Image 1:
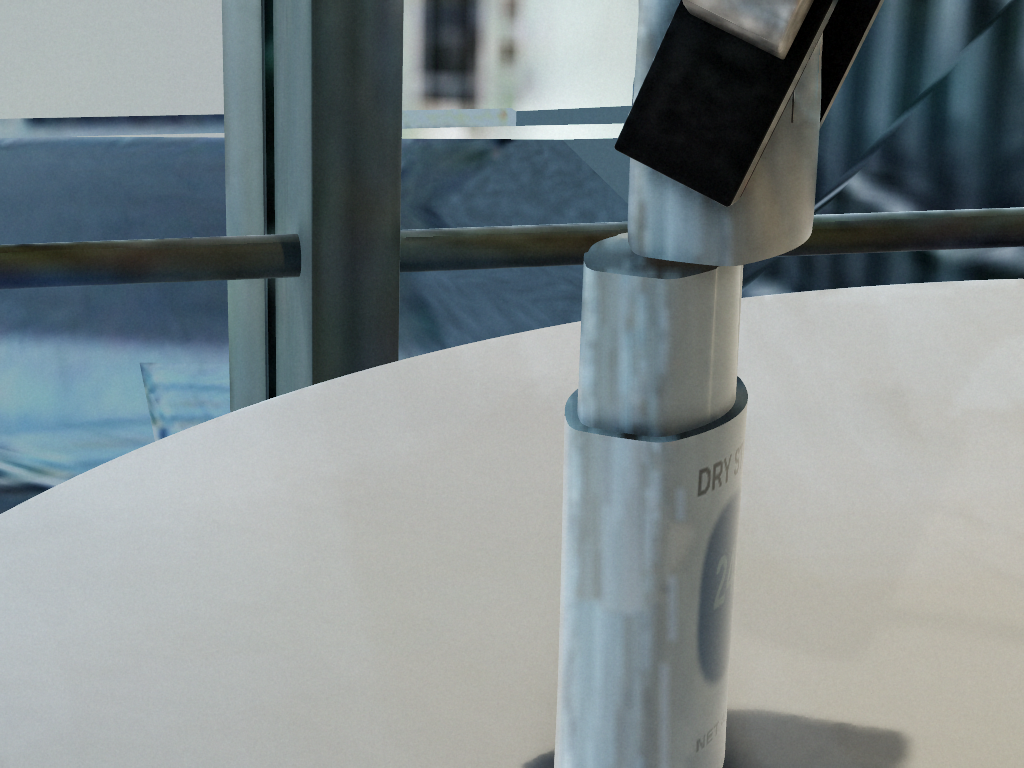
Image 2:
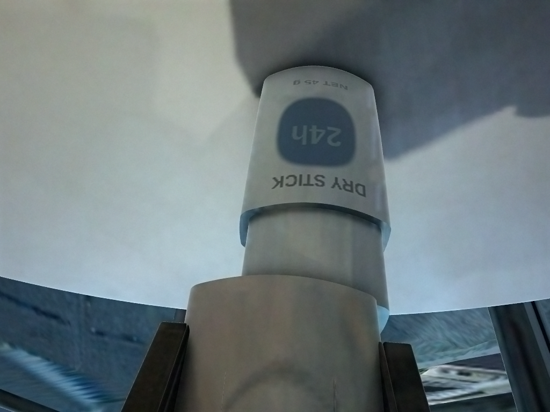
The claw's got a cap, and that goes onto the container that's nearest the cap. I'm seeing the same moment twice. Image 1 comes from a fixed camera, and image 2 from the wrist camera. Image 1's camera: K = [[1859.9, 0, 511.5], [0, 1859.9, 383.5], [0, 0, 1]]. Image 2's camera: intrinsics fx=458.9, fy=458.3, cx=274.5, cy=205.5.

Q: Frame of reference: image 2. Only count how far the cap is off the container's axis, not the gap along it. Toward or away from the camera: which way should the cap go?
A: Away from the camera
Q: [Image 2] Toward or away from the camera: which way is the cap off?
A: Toward the camera
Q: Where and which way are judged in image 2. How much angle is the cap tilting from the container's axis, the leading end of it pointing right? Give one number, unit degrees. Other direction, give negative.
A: -1
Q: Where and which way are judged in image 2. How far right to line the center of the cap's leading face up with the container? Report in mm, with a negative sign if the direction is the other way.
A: 7.6
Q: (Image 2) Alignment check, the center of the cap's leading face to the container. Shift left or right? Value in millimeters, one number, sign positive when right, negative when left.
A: 7.6
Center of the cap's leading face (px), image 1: [721, 232]
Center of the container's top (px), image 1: [665, 250]
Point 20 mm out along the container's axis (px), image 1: [671, 135]
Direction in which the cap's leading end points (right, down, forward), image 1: [-0.02, 0.95, 0.32]
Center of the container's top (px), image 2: [311, 317]
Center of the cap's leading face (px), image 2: [281, 308]
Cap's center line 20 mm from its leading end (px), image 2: [277, 389]
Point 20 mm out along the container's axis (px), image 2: [309, 394]
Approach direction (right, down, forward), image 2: [0.08, -0.74, 0.67]
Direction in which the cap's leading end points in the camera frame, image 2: [0.06, -0.74, 0.67]
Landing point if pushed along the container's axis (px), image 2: [282, 300]
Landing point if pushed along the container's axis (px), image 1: [720, 245]
